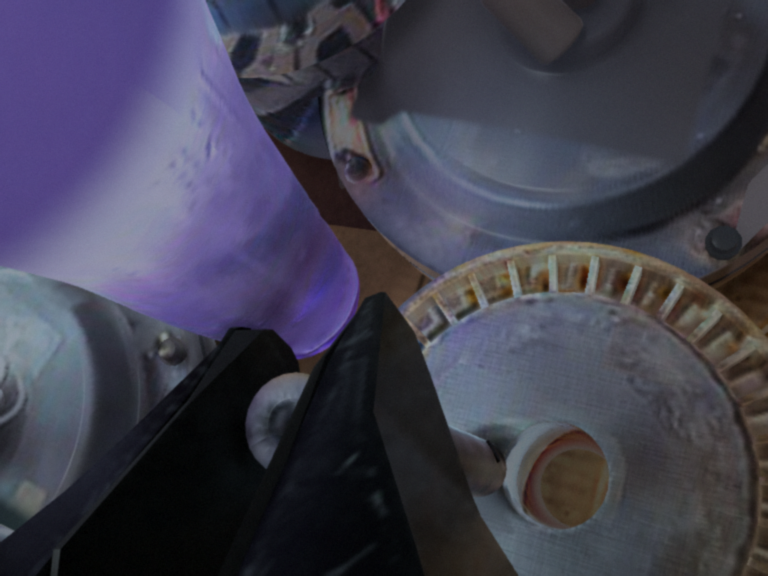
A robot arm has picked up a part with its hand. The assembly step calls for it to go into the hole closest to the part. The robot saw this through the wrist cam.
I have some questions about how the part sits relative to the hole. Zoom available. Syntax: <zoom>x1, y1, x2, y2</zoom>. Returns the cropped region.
<zoom>310, 226, 660, 576</zoom>
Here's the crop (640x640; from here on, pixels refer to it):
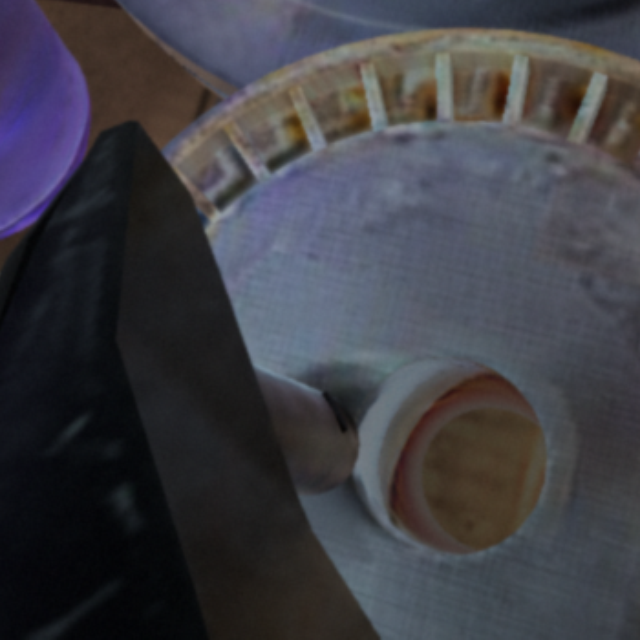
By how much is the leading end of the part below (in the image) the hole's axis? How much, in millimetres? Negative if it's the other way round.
-1
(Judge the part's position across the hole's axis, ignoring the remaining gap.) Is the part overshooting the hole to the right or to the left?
left
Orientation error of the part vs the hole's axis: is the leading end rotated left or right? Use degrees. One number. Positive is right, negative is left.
0
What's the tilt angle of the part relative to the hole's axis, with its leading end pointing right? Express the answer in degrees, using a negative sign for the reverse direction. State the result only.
0
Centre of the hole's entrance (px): (446, 454)
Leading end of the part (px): (308, 442)
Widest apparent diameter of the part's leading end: 106 px
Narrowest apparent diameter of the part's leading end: 101 px
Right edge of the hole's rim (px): (547, 452)
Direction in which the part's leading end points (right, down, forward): [0.29, 0.25, 0.92]
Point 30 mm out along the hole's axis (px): (421, 440)
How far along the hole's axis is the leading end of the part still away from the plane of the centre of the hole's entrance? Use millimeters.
Hard to tell from nearly end-on: roughly 9 to 32 mm. A side view would settle it.
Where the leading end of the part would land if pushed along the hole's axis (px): (327, 448)
